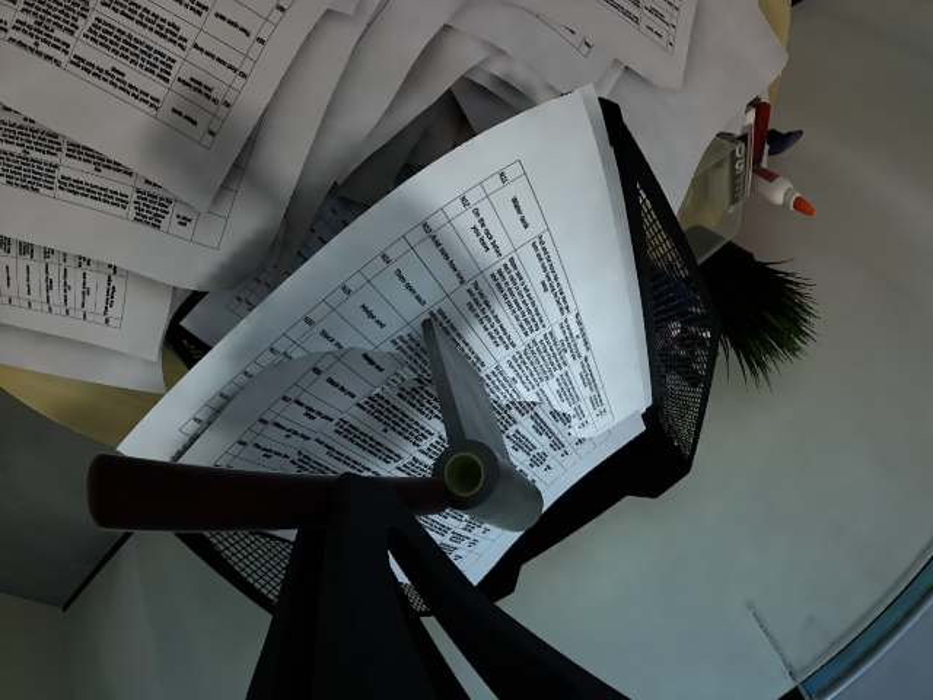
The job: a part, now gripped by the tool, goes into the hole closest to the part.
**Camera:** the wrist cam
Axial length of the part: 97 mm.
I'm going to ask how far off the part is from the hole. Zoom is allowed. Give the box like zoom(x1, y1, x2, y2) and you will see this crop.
zoom(370, 420, 530, 580)
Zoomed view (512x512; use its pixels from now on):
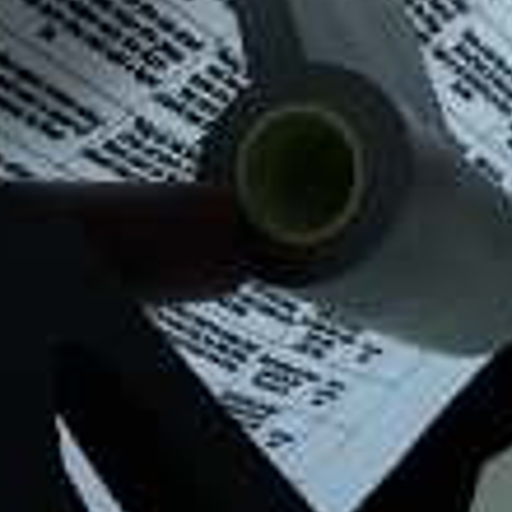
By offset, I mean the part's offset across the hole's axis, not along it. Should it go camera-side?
Yes.
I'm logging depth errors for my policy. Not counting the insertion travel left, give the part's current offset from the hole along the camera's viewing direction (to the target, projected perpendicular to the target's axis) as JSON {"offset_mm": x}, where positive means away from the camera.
{"offset_mm": 4.1}
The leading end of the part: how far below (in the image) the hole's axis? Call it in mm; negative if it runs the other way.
9.6
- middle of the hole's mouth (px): (299, 172)
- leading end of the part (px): (212, 239)
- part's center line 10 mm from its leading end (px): (153, 243)
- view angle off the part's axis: 31.6 degrees
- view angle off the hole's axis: 28.1 degrees
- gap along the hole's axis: 1.1 mm
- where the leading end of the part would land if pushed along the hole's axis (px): (217, 242)
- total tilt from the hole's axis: 14.9 degrees
